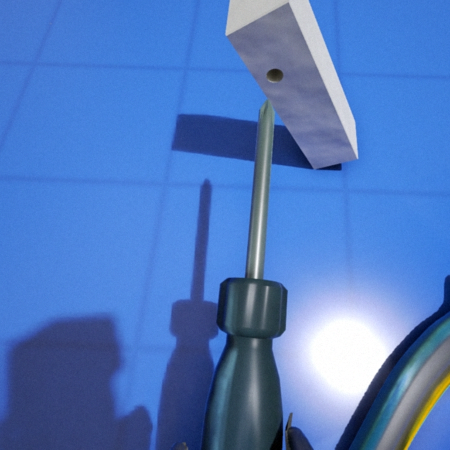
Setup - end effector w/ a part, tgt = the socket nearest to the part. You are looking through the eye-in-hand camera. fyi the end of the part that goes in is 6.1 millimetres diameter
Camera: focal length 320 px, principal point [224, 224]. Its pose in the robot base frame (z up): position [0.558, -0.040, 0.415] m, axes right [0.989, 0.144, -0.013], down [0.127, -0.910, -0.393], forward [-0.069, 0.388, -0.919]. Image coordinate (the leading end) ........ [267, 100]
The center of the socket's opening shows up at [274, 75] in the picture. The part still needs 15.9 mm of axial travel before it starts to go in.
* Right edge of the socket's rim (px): [283, 75]
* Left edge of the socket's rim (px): [266, 75]
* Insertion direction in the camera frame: [0.09, -0.92, 0.39]
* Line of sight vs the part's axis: 53°
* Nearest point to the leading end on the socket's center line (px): [273, 105]
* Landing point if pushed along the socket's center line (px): [269, 70]
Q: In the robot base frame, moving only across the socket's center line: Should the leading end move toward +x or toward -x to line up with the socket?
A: +x
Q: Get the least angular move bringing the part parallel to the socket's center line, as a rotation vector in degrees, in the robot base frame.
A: [-8, 0, 1]
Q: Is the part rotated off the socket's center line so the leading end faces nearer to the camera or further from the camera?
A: Nearer
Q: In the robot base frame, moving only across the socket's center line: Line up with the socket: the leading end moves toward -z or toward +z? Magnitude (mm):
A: -z, 2.7 mm
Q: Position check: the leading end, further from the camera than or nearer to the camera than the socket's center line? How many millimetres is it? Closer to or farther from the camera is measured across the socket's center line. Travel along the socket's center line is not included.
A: Nearer, 2.8 mm
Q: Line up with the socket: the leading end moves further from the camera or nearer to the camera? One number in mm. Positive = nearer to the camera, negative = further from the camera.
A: -2.8
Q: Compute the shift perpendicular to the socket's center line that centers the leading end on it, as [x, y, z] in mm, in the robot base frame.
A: [2.5, 0.1, -2.7]
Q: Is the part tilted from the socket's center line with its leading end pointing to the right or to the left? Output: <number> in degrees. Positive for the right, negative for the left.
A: 1
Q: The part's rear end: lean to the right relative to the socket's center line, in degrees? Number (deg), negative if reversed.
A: -1
